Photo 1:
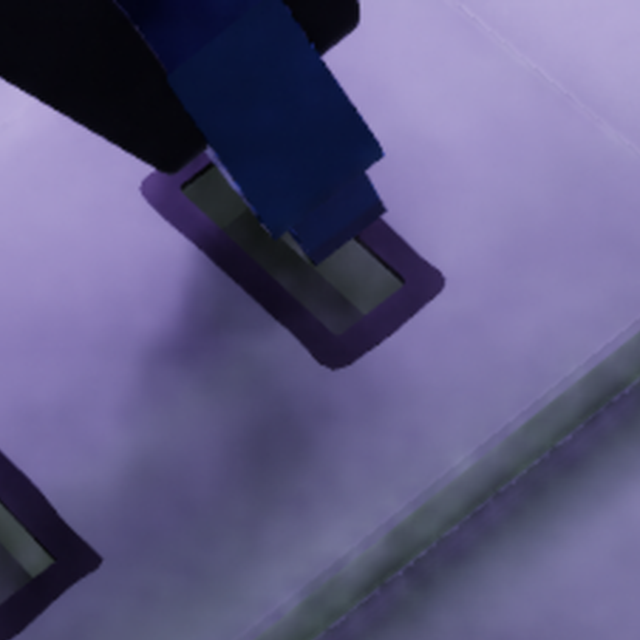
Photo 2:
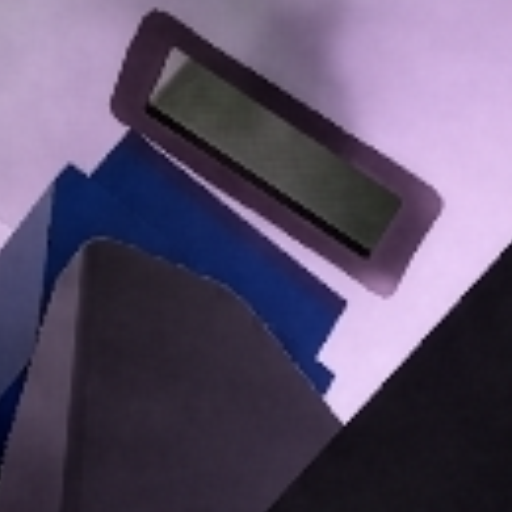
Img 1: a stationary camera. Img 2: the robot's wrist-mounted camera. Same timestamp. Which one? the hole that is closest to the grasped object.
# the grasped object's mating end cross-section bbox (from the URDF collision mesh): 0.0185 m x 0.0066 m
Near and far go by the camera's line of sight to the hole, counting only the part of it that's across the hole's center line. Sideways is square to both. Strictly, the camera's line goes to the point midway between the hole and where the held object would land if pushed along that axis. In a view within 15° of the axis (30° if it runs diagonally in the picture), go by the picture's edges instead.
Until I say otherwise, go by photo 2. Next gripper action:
Tilt the grasped object's tail end 17° farther from the camera, pivoting on its leading end. Roll it 9° counterclockwise, as seen from its tail end. Move the grasped object 1.0 mm left. Then guide it straight in.

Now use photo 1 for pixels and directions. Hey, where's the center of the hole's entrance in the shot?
[290, 233]

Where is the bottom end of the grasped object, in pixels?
[284, 155]

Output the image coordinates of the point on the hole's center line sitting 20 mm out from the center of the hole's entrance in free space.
[288, 80]

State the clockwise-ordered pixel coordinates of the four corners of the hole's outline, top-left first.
[175, 188], [245, 134], [409, 281], [337, 338]

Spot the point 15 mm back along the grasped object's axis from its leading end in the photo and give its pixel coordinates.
[228, 63]

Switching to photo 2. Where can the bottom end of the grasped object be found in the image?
[213, 246]

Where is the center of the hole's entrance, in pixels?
[270, 154]

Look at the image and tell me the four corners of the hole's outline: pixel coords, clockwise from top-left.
[169, 43], [405, 200], [368, 262], [140, 110]

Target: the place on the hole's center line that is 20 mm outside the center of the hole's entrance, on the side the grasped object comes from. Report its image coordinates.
[122, 336]

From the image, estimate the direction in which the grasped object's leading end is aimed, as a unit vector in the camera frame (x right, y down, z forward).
[0.30, -0.43, 0.85]

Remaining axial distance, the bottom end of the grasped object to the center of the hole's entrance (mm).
9.5 mm

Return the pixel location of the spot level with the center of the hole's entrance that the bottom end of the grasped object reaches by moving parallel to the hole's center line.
[279, 164]

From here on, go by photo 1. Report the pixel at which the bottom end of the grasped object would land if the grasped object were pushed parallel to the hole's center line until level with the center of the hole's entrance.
[285, 224]
